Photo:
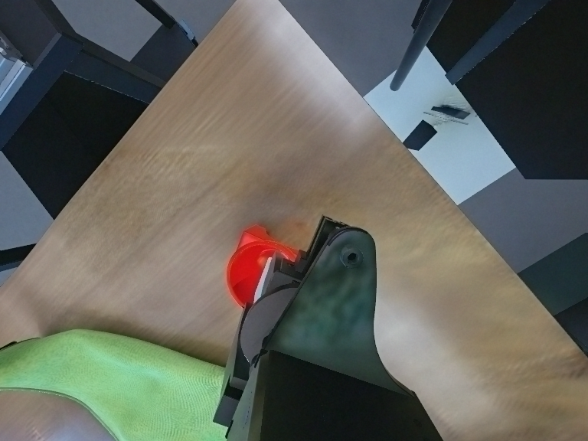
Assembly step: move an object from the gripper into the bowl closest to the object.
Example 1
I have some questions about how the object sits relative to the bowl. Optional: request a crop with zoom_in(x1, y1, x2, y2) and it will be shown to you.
zoom_in(200, 160, 400, 360)
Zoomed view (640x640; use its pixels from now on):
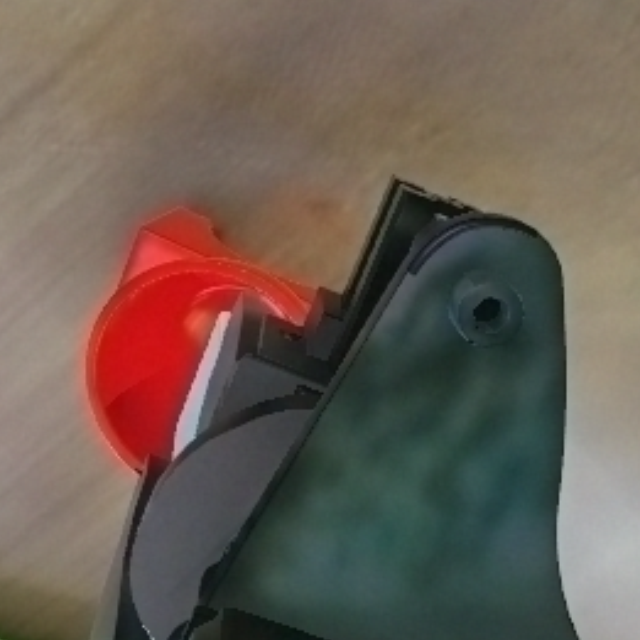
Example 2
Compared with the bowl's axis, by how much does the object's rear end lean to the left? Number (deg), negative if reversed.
-16
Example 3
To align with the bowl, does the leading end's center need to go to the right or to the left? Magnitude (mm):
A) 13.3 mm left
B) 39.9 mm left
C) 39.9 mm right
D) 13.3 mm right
A
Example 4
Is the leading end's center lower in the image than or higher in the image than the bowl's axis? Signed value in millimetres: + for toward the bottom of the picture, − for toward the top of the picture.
-3.1
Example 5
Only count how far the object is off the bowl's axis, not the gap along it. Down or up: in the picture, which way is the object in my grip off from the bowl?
up
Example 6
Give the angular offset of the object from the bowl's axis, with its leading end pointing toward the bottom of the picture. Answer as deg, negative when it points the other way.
-2
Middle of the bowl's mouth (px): (203, 384)
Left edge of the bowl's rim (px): (95, 376)
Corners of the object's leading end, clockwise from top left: (221, 307), (351, 351), (303, 467), (175, 428)
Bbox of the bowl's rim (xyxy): [96, 273, 315, 491]
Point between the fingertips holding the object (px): (271, 429)
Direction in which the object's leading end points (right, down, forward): [-0.09, -0.19, 0.98]
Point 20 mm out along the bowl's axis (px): (167, 429)
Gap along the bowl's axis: 8.3 mm
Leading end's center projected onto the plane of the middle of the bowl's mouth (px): (273, 372)
